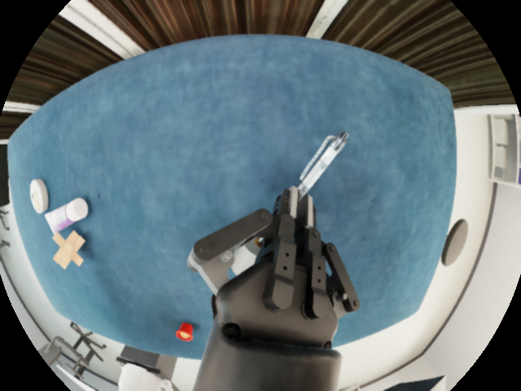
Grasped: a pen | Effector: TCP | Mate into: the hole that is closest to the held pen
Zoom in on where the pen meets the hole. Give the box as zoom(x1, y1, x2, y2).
zoom(210, 180, 310, 280)
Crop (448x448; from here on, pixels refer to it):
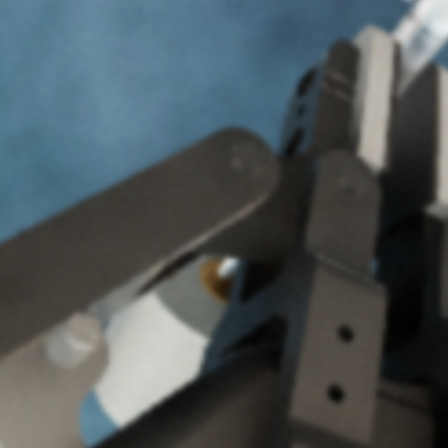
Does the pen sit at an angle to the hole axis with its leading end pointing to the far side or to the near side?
Far side
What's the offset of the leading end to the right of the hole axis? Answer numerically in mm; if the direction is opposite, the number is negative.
-2.6
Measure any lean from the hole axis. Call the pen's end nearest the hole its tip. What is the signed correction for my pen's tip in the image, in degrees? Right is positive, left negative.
8°
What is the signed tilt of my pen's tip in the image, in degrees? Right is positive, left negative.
-8°
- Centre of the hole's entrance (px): [230, 282]
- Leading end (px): [224, 273]
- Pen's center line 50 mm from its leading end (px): [337, 137]
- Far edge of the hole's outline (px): [239, 267]
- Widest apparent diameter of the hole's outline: 56 px
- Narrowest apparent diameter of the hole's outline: 35 px
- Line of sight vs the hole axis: 51°
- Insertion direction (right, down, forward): [-0.38, 0.81, 0.44]
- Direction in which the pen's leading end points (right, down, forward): [-0.49, 0.72, 0.49]
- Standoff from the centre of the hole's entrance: 1.4 mm
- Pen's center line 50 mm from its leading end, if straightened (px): [311, 115]
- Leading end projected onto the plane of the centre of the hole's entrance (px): [222, 276]
